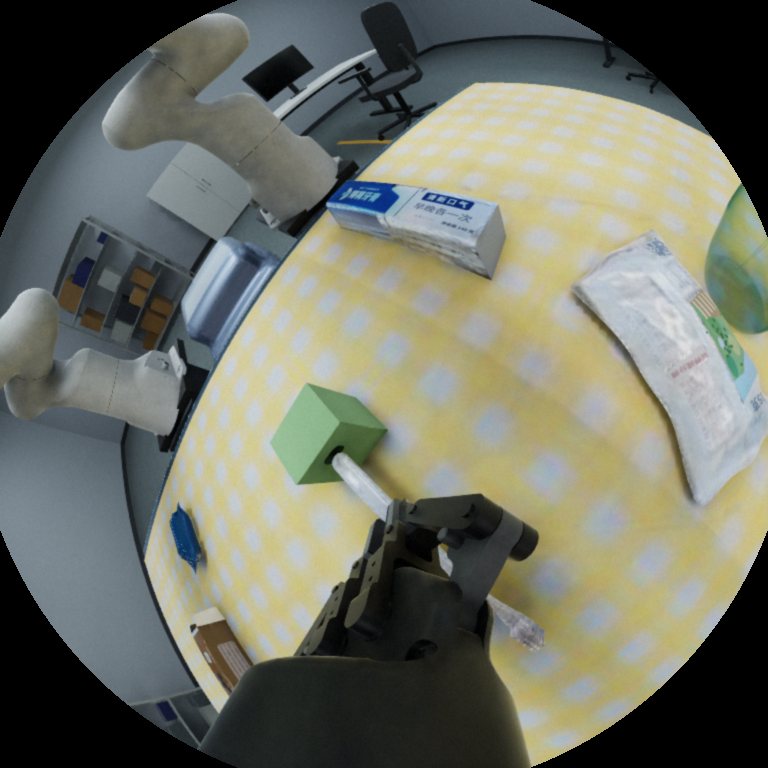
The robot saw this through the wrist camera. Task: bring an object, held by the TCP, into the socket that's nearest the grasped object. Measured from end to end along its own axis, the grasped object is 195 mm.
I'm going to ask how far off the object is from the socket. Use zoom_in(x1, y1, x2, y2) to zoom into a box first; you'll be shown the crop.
zoom_in(300, 430, 400, 530)
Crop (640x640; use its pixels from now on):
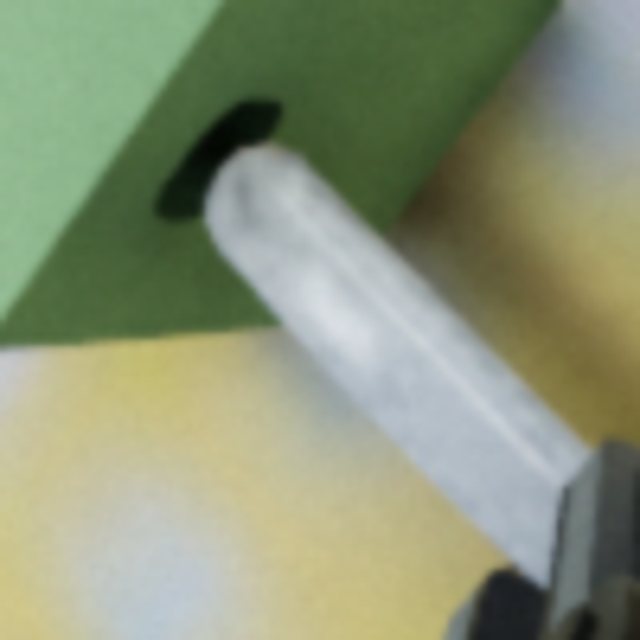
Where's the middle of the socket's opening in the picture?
(218, 161)
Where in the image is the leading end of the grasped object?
(226, 164)
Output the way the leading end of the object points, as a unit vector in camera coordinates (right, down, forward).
[-0.67, -0.57, 0.47]
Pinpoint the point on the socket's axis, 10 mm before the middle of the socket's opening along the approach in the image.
(268, 223)
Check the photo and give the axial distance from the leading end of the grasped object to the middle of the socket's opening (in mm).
1.0
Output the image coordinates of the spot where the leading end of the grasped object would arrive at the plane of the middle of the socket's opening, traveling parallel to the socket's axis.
(222, 158)
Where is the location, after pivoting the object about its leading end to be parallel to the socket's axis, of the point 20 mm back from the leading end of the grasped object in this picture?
(330, 291)
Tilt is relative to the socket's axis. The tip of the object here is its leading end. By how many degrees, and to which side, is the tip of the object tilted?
1.9° to the left
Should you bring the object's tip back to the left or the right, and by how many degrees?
The right, 1.9°
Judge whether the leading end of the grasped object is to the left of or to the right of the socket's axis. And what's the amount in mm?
0.5 mm right
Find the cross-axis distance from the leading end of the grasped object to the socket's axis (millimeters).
0.5
